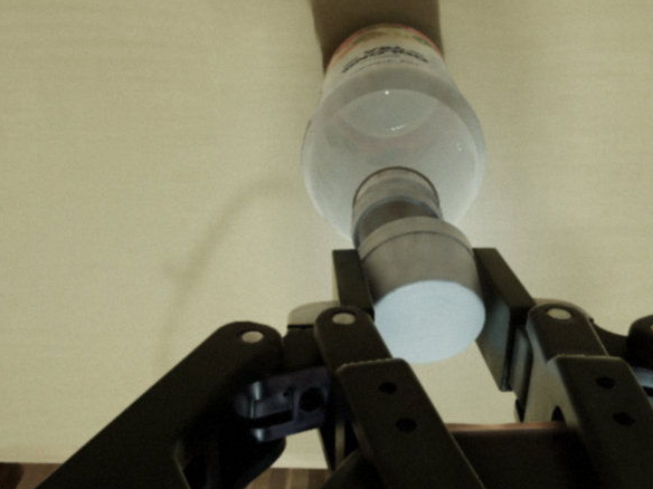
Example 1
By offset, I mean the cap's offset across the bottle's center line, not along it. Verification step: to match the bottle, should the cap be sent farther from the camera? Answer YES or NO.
NO

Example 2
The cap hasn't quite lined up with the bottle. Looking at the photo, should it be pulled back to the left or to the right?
It should be pulled back to the left.

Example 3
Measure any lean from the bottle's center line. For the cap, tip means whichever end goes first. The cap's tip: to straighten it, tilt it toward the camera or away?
Away, by 12°.

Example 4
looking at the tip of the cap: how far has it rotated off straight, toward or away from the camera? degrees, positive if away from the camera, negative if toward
-12°

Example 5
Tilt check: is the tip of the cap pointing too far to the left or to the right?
left

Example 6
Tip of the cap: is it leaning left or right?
Left.

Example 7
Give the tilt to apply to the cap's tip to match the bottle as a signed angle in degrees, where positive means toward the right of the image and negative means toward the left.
+4°
